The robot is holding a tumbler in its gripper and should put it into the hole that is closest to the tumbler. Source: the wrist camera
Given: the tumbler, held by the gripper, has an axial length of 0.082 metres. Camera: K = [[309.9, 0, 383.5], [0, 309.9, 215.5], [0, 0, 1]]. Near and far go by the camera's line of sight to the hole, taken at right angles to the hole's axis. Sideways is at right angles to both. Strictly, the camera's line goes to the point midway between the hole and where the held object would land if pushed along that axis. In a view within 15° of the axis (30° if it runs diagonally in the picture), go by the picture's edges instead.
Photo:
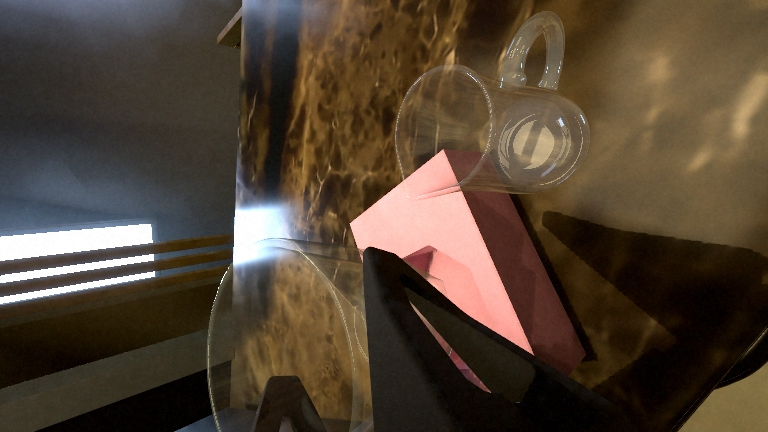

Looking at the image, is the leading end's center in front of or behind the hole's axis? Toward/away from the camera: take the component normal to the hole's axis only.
in front
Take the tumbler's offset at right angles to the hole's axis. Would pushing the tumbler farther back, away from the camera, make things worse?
No
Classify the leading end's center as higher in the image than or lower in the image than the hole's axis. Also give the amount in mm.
0.5 mm higher
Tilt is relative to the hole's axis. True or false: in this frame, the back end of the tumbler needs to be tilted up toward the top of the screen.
False
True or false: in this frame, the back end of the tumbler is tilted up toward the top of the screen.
True
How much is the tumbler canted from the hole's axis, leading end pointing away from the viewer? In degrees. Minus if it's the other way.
16
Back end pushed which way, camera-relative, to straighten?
Away from the camera.
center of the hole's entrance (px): (434, 308)
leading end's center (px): (404, 320)
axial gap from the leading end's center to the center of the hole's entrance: 27.3 mm
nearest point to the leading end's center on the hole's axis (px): (400, 322)
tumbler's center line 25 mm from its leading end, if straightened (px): (367, 336)
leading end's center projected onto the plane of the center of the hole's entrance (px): (438, 305)
